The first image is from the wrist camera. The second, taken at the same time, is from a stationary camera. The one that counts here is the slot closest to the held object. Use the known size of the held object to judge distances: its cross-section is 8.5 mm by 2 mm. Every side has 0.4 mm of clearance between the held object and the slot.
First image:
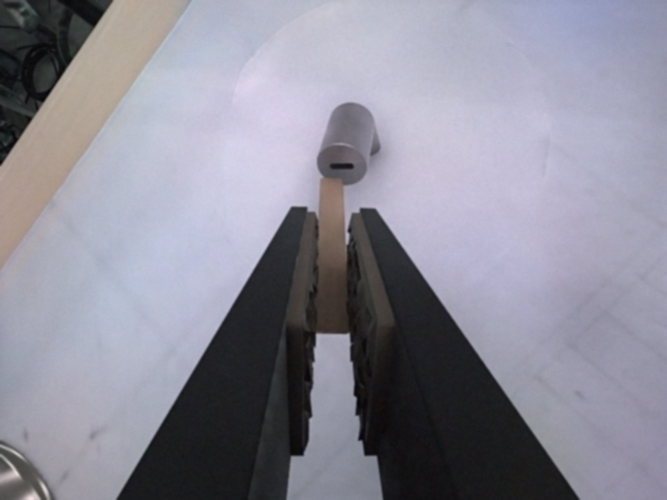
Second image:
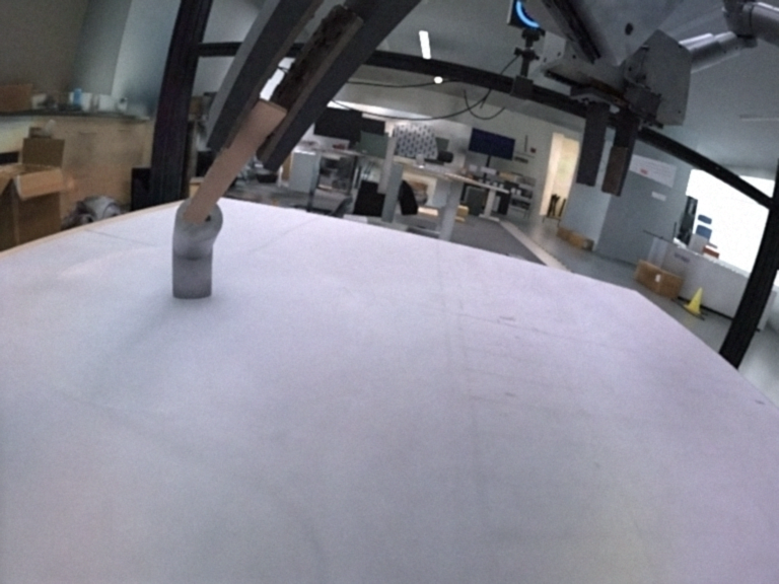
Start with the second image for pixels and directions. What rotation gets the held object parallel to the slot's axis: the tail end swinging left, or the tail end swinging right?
Left

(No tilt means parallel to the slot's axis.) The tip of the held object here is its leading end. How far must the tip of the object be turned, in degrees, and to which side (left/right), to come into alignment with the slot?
9 degrees, right

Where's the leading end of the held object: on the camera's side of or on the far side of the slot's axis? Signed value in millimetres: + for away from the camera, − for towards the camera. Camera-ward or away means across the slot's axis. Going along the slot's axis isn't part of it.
-4

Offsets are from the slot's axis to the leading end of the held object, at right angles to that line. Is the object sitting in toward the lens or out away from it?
in

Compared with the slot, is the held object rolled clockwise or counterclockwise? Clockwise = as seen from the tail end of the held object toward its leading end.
Clockwise

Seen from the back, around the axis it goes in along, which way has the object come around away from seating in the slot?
Clockwise

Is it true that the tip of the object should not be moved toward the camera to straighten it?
Yes
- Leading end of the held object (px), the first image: (331,179)
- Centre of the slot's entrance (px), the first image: (341,166)
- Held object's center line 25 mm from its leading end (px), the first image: (331,223)
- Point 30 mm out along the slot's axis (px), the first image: (326,228)
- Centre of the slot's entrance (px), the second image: (199,218)
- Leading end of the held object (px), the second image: (191,221)
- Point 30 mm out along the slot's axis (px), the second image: (211,183)
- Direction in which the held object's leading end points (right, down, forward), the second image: [-0.69, 0.31, 0.65]
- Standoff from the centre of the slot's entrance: 4 mm
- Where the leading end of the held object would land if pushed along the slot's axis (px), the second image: (190,224)
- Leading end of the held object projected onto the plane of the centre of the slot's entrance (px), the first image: (333,172)

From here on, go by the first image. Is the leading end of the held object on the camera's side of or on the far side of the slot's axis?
Far side

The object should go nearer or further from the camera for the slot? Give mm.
Nearer, 4 mm.
